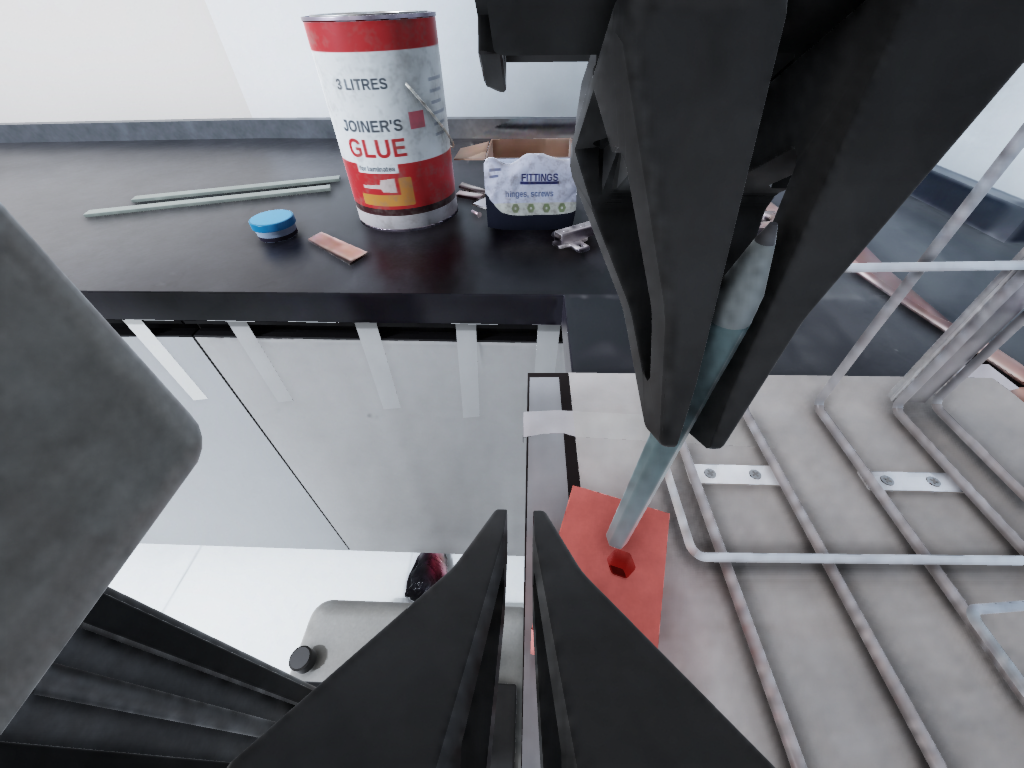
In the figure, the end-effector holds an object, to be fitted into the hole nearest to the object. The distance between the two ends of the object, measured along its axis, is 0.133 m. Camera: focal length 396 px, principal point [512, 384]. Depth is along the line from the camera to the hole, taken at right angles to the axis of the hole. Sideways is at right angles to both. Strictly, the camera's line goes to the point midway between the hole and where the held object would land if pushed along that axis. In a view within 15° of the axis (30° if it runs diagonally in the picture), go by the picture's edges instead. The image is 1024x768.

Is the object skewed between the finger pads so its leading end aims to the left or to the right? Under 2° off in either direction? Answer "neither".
neither
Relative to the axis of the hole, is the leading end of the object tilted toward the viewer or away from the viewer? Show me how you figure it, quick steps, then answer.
Leading end at [616, 538]
50 mm back along its center line: [646, 479]
If it were straight, that would be at [641, 469]
The difference has a component of 7.2 px toward the viewer
At about 2.56 px/mm, that's 7.2 / 2.56 = 2.8 mm
Its tail end leans asin(2.8 / 50) = 3° that way, so its leading end points away from the viewer
Final answer: Away
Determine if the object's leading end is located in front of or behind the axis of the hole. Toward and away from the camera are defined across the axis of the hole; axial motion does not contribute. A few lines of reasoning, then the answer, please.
Leading end at [616, 538], hole at [621, 563]
Gap along the axis ≈ 9.3 mm
Pushed straight in, it lands at [613, 548]
Its miss has a component of 9.4 px away from the viewer
Scale that way ≈ 2.25 px/mm
Offset = 9.4 / 2.25 = 4.2 mm
Final answer: Behind
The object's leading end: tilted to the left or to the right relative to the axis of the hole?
Left
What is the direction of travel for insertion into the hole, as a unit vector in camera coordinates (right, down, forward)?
[0.02, 0.72, 0.70]
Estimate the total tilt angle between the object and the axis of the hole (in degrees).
4°
